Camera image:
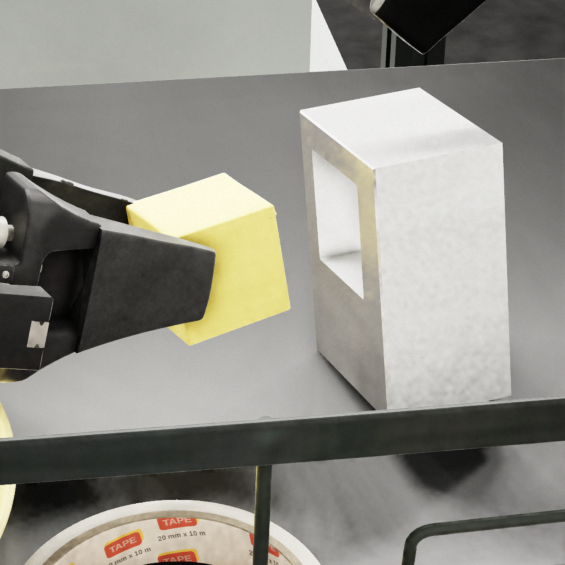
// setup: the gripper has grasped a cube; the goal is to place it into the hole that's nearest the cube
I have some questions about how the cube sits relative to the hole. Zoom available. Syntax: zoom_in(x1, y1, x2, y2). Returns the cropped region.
zoom_in(150, 130, 430, 410)
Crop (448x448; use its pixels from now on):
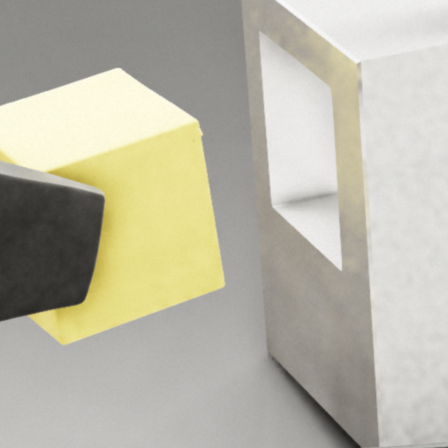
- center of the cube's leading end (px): (173, 175)
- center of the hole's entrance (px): (300, 149)
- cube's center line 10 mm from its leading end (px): (126, 191)
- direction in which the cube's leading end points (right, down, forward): [0.88, -0.31, 0.35]
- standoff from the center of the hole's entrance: 25.8 mm
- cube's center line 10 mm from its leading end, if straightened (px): (123, 185)
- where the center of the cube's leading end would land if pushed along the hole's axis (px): (300, 149)

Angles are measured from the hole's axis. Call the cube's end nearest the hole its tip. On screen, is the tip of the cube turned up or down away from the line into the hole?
up

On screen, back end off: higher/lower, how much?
Lower, 7°

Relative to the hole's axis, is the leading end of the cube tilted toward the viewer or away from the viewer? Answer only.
away

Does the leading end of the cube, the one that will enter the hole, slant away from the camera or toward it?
away

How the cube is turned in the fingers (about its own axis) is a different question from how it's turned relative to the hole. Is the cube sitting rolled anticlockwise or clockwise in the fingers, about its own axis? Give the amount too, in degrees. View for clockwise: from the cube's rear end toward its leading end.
1° anticlockwise

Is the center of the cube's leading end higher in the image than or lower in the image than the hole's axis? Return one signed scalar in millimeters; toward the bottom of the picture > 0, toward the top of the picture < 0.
0.0

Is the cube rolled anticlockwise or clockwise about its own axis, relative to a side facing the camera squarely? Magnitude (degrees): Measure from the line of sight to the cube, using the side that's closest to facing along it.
26° clockwise
